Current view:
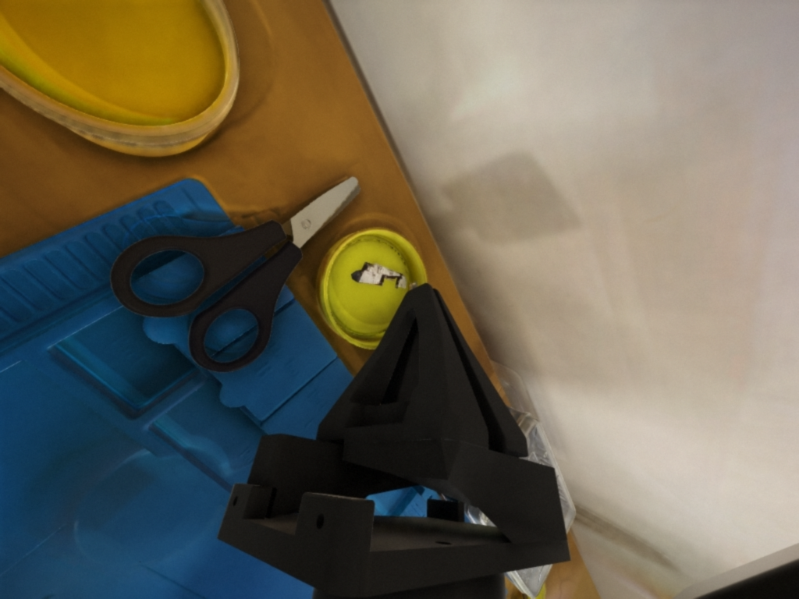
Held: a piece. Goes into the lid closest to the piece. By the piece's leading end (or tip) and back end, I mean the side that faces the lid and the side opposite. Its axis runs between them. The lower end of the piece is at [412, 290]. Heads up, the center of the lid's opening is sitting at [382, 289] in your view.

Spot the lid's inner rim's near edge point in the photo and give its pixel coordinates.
[327, 283]
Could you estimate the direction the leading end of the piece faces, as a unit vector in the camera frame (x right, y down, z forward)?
[-0.58, -0.10, 0.81]
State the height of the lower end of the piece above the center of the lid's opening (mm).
30.1 mm
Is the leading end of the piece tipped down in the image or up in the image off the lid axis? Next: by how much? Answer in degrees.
Hard to tell from this view: somewhere between 25° up and 12° down. I'd look again from closer, or from another side.
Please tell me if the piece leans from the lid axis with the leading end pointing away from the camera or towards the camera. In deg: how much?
Hard to tell from this view: probably between 6° towards and 31° away. I'd look again from closer, or from another side.
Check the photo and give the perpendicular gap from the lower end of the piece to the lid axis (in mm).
1.4 mm
